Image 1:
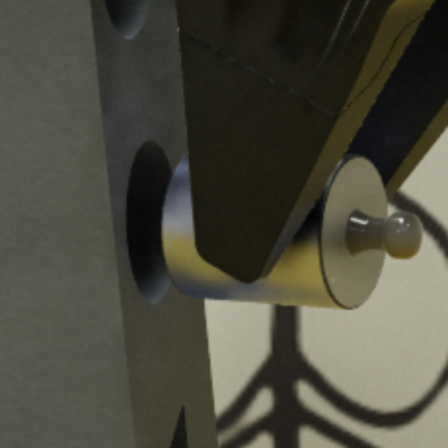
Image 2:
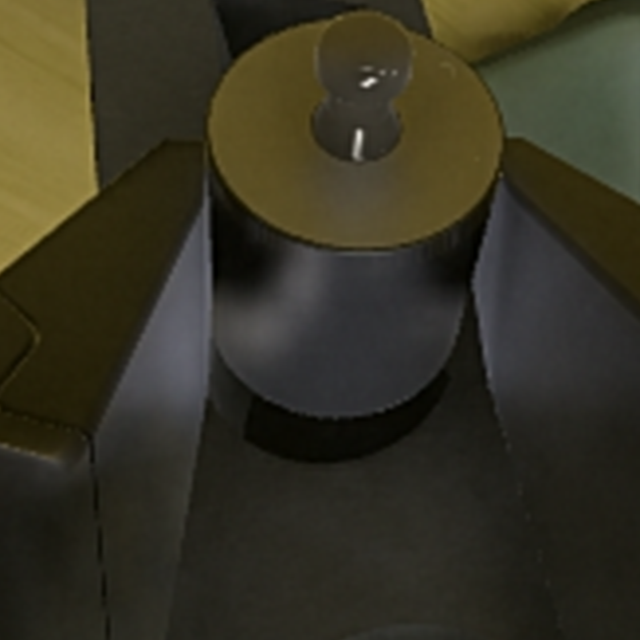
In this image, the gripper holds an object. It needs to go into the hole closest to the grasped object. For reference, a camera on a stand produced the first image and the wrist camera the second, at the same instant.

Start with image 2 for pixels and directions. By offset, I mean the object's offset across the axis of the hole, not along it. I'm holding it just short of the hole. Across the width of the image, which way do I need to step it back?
To the left.
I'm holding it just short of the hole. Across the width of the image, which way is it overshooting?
To the right.
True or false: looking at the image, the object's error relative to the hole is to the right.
True
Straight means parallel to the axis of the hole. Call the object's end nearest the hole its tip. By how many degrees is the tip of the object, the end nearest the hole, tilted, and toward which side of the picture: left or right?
11.3° to the left
